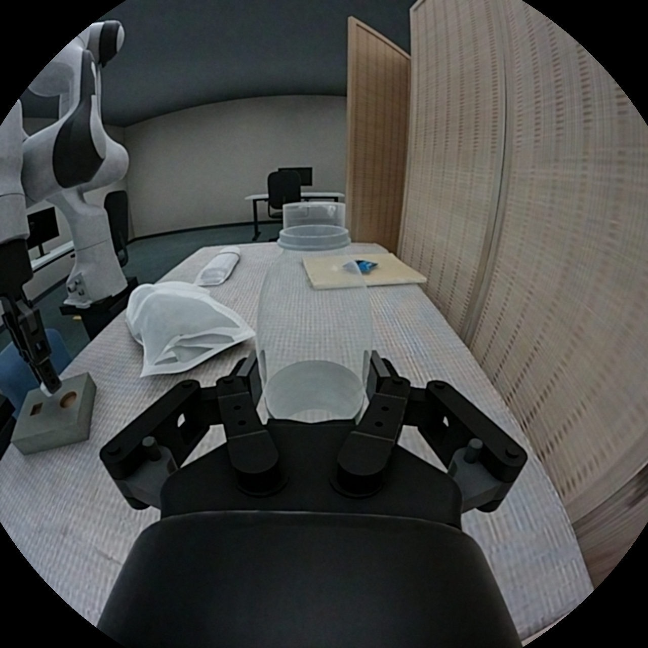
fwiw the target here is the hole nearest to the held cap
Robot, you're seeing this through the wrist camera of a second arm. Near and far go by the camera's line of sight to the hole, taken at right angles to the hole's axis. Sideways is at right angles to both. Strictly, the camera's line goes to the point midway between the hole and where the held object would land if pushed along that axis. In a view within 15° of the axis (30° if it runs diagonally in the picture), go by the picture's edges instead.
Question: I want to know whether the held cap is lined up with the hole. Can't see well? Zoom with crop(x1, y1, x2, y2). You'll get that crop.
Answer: crop(20, 360, 120, 460)
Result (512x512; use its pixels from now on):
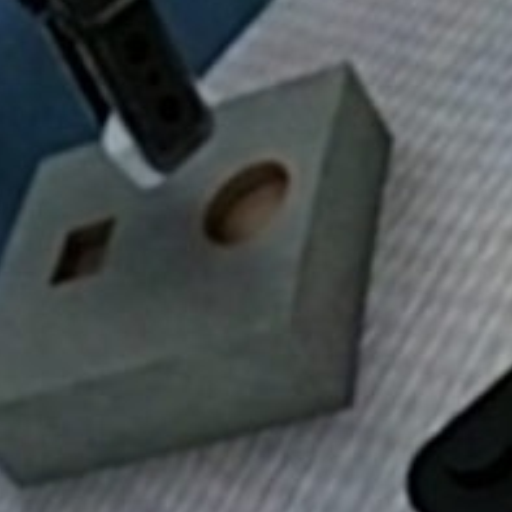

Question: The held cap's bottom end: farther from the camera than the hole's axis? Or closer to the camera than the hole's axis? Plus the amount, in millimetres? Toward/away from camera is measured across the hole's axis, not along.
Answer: 7.4 mm closer

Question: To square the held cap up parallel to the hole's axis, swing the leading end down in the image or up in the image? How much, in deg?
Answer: 15 degrees down

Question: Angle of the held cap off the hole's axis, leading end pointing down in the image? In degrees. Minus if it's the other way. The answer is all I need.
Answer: -15

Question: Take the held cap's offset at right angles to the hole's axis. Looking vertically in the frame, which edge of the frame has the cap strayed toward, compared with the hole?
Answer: The bottom edge

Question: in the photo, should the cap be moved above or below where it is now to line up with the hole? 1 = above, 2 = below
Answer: 1

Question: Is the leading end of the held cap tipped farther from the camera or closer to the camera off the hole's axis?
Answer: Closer

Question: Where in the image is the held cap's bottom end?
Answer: (171, 135)

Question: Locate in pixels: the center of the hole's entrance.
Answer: (245, 201)

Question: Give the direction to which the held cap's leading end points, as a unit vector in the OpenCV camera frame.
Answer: [0.14, 0.71, 0.69]

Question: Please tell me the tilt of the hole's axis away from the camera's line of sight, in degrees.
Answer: 61

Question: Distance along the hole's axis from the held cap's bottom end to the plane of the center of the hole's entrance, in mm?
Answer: 31.9 mm

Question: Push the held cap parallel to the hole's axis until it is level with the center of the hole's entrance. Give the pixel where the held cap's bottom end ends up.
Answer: (234, 230)
